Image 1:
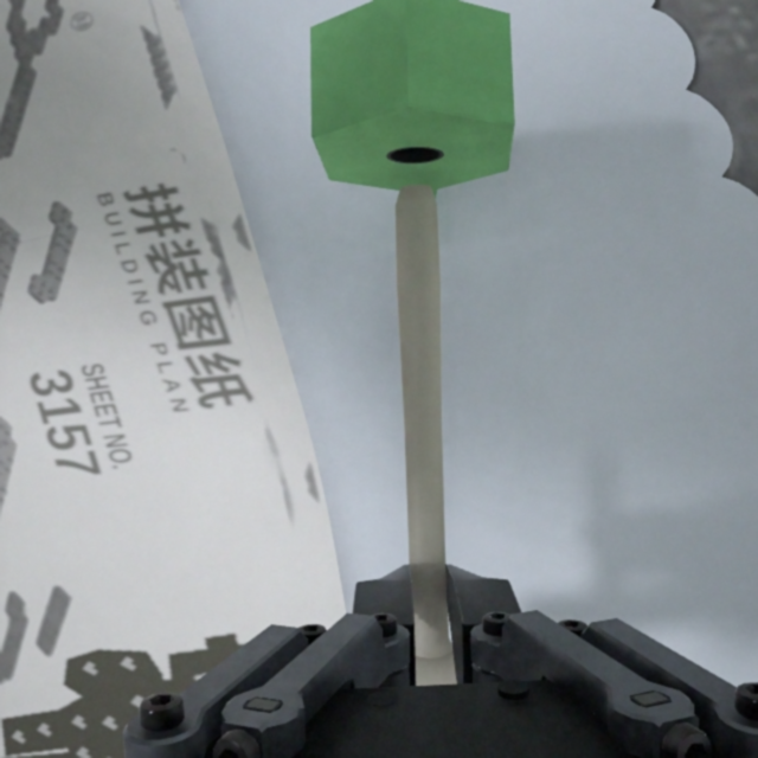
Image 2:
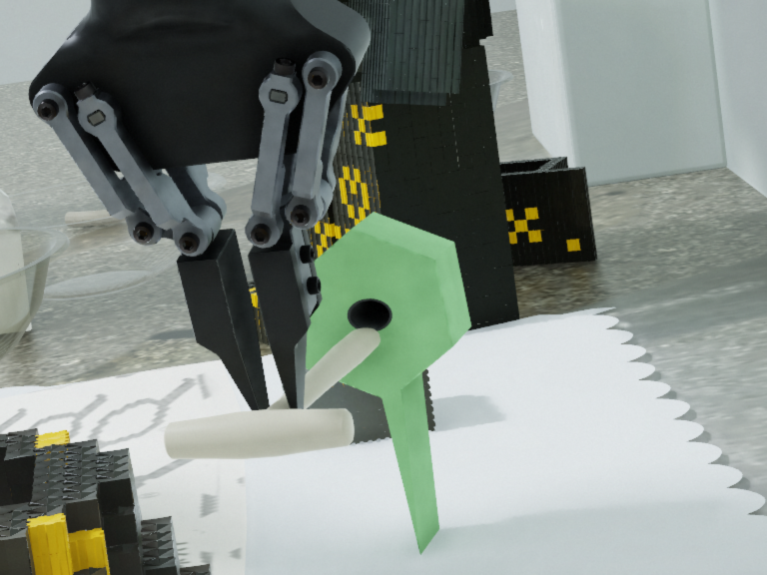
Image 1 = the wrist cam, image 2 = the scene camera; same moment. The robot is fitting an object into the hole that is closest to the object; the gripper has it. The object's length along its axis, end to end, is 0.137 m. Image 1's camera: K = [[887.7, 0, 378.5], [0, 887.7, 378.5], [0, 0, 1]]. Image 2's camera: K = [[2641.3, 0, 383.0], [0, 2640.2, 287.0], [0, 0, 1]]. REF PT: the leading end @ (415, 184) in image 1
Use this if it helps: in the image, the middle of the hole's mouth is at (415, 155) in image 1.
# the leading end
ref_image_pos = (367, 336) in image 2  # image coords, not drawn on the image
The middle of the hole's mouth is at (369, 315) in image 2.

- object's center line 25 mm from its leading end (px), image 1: (418, 273)
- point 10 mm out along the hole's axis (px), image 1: (416, 190)
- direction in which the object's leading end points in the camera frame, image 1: [-0.02, -0.99, 0.16]
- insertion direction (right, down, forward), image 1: [-0.02, -0.99, 0.15]
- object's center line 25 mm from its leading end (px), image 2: (349, 353)
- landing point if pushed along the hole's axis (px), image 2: (372, 331)
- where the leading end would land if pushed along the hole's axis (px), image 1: (414, 163)

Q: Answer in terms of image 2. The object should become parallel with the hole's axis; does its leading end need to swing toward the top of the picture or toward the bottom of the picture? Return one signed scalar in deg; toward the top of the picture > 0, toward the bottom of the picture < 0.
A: 1

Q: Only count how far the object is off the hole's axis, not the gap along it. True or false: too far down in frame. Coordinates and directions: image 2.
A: True

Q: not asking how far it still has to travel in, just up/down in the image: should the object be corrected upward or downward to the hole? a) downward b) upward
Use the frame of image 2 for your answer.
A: b

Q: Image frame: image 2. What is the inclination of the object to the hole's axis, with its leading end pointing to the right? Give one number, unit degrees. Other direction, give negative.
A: 0
